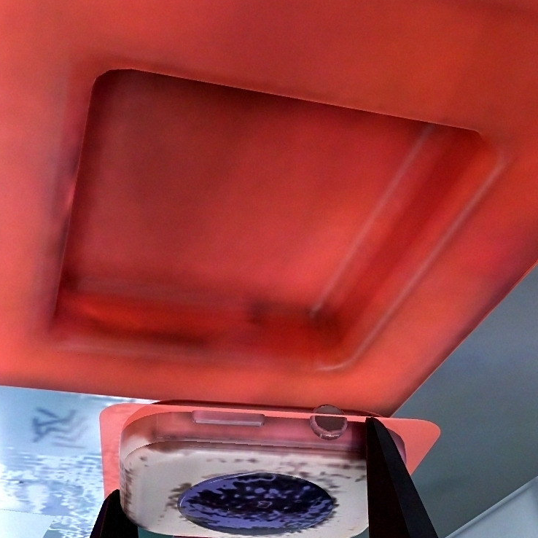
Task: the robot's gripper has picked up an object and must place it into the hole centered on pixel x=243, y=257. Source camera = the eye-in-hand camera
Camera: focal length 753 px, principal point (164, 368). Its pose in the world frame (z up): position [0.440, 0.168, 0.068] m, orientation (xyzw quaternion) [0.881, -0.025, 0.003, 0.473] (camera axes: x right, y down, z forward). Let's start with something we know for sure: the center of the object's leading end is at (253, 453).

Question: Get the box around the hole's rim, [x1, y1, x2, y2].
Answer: [40, 60, 518, 375]

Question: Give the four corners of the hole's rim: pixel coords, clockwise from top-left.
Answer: (85, 60), (518, 139), (338, 375), (40, 344)

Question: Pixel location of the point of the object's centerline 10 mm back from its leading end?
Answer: (254, 507)

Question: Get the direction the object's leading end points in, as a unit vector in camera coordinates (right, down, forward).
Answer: [0.04, -0.84, 0.55]

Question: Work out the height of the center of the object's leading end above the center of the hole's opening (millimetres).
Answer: 20

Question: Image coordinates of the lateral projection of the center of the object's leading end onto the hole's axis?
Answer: (255, 364)

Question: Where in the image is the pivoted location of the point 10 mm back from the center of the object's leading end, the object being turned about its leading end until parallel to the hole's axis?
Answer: (258, 507)

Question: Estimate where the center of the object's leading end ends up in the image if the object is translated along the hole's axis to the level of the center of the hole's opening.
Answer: (242, 357)

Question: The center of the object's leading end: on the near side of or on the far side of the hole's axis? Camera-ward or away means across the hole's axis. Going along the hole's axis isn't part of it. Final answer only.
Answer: far side

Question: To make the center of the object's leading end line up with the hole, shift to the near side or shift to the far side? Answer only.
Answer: near side

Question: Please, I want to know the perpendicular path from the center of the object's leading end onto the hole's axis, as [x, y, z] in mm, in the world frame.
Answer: [-1.2, 28.2, 0.0]

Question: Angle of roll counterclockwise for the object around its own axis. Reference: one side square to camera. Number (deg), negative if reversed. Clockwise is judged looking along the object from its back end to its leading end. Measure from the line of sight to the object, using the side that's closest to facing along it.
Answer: -9

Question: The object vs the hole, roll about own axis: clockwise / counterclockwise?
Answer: counterclockwise

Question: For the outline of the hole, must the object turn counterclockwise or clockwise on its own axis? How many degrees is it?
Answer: 11 degrees clockwise

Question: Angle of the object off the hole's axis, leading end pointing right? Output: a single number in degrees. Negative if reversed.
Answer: 4

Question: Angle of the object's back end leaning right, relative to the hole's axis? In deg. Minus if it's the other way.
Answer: -4

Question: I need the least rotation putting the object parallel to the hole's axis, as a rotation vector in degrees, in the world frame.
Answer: [0, 4, 0]

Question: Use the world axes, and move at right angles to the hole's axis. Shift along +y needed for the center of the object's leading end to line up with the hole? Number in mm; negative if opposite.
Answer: 28
